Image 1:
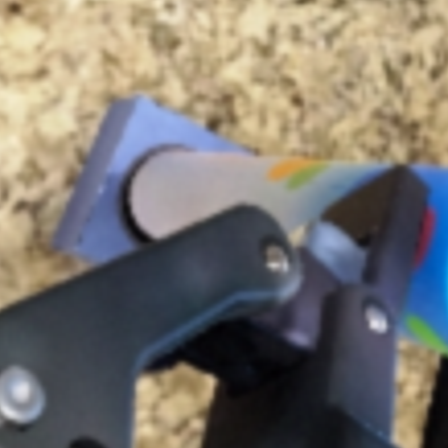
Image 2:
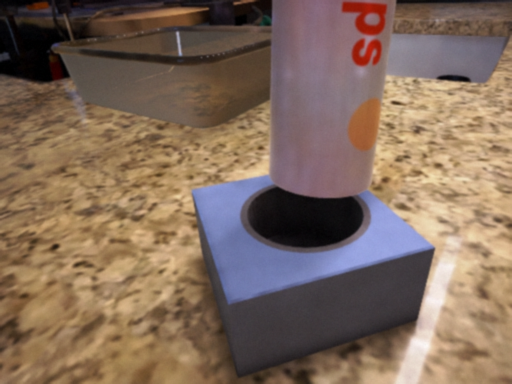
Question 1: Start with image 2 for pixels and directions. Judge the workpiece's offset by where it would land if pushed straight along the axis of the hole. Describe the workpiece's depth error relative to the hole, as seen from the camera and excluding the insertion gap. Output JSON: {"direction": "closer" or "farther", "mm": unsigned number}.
{"direction": "farther", "mm": 1.9}

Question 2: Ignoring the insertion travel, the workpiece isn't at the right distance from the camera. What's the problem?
It's too far from the camera.

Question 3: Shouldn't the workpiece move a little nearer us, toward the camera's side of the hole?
Yes

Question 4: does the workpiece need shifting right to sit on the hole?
no

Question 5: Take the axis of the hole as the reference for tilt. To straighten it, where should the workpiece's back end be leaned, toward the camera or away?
It should be leaned toward the camera.

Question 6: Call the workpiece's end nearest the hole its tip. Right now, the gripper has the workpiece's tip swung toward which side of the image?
Left

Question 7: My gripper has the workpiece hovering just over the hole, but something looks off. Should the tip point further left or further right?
Further right.
